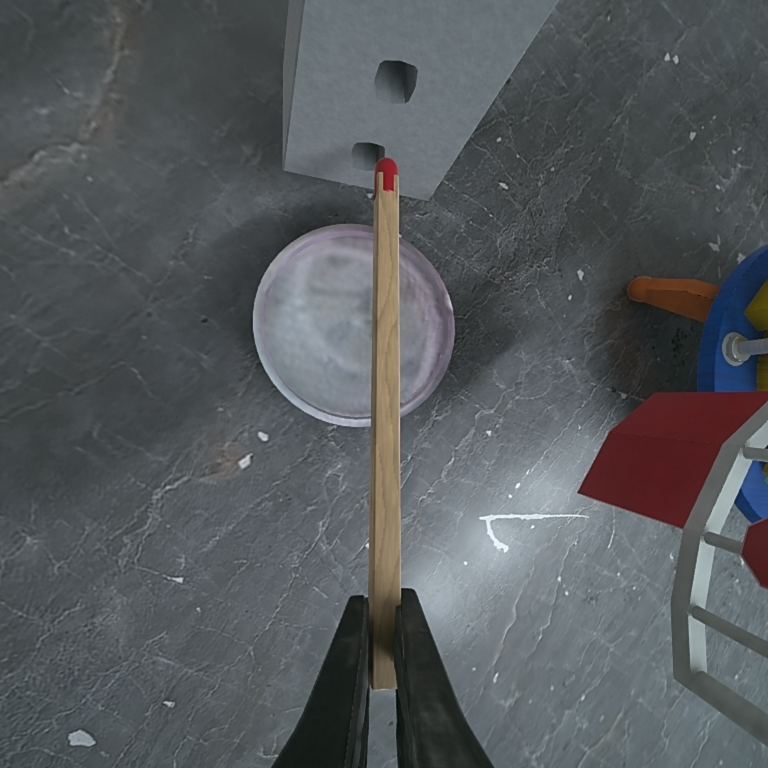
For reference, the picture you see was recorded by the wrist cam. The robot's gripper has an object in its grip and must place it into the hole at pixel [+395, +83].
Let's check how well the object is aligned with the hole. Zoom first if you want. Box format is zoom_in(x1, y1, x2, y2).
zoom_in(220, 0, 520, 300)
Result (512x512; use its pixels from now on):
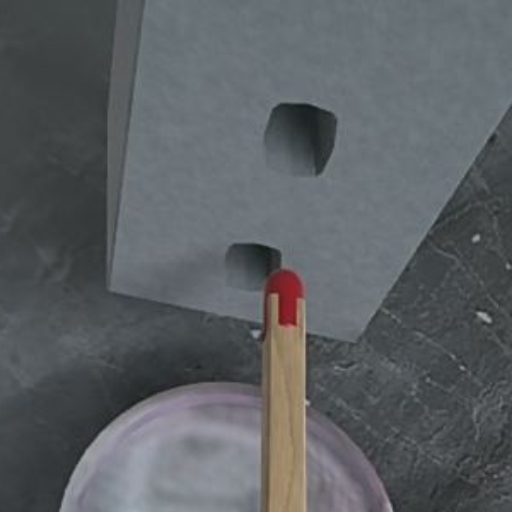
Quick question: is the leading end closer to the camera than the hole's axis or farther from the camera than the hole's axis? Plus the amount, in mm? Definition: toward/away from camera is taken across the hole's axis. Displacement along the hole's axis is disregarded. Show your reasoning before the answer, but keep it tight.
Leading end at (283, 275), hole at (299, 141)
Gap along the axis ≈ 18.1 mm
Pushed straight in, it lands at (278, 194)
Its miss has a component of 49.5 px farther from the camera
Scale that way ≈ 5.38 px/mm
Offset = 49.5 / 5.38 = 9.2 mm
So: farther, 9.2 mm
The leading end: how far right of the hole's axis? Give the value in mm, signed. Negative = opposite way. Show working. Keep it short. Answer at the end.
Leading end at (283, 275), hole at (299, 141)
Gap along the axis ≈ 18.1 mm
Pushed straight in, it lands at (278, 194)
Its miss has a component of 24.9 px left
Scale that way ≈ 5.6 px/mm
Offset = 24.9 / 5.6 = 4.4 mm
So: -4.4
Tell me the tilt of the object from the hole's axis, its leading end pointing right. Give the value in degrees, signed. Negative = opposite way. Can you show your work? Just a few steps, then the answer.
Leading end at (283, 275)
30 mm back along its center line: (283, 421)
If it were straight, that would be at (294, 423)
The difference has a component of 10.8 px left
At about 5.93 px/mm, that's 10.8 / 5.93 = 1.8 mm
Its rear end leans asin(1.8 / 30) = 3° that way, so its leading end points right
So: 3
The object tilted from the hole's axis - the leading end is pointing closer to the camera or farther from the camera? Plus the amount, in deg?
farther, 2°
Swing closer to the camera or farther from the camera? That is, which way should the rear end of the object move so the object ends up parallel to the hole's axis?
farther
